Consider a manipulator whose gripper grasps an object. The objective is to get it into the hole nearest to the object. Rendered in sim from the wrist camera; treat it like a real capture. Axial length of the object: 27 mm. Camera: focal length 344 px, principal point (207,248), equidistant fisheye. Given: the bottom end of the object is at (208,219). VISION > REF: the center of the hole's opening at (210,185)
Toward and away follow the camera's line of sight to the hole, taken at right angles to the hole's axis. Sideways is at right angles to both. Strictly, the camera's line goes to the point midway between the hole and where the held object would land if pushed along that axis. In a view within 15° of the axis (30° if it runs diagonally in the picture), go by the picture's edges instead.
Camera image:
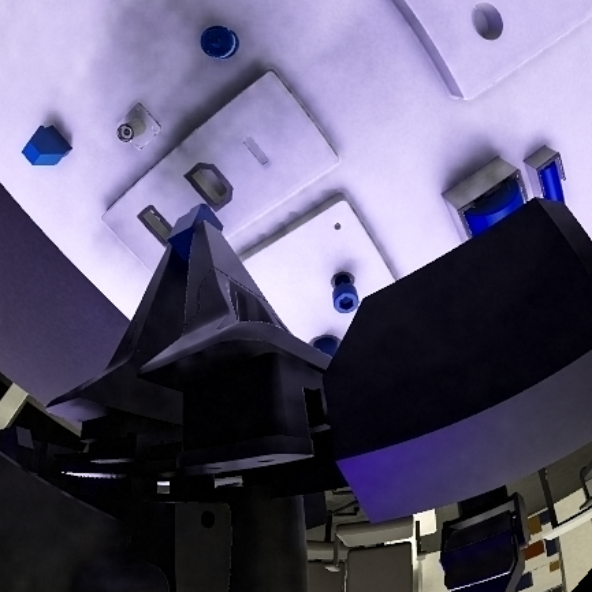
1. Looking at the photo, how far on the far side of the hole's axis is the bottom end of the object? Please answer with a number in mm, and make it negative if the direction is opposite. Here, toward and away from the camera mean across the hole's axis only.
8.6

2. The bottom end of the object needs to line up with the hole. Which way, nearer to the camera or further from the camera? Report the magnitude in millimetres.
nearer, 8.6 mm
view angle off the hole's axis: 23.1°
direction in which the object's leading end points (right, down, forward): [0.19, -0.56, 0.81]
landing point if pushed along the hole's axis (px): (215,206)
